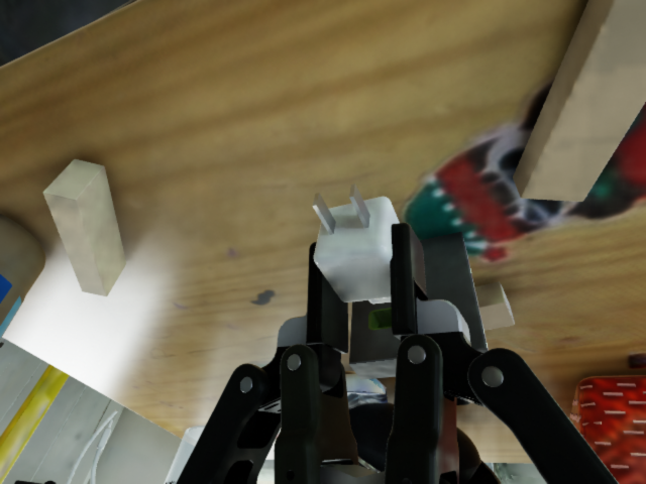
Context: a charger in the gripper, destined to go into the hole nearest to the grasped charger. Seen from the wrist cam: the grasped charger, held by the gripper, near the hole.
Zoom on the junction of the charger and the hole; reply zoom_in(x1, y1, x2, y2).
zoom_in(280, 190, 470, 380)
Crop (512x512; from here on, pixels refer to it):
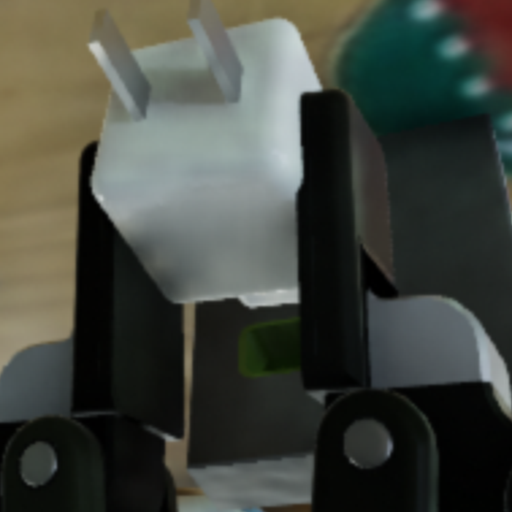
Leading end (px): (291, 286)
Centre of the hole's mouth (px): (291, 344)
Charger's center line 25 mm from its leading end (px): (236, 184)
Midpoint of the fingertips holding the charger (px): (230, 142)
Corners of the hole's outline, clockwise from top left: (245, 328), (338, 314), (341, 361), (245, 375)
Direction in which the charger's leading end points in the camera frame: [0.41, 0.65, 0.64]
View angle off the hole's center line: 36°
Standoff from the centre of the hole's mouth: 17 mm
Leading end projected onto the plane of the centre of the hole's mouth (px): (321, 345)
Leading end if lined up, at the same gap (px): (259, 285)

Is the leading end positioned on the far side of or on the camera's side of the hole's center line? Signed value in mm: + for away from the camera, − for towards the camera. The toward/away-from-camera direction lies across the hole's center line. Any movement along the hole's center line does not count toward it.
-3

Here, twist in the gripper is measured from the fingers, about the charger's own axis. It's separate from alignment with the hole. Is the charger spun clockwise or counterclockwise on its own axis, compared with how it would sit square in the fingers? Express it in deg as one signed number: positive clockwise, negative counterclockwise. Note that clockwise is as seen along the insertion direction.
0

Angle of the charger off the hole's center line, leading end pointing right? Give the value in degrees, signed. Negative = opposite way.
1

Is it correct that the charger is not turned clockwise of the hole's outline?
No

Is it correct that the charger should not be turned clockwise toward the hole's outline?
Yes

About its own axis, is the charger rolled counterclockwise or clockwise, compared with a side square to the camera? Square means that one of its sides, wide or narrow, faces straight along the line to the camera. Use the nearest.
Clockwise
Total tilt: 1°
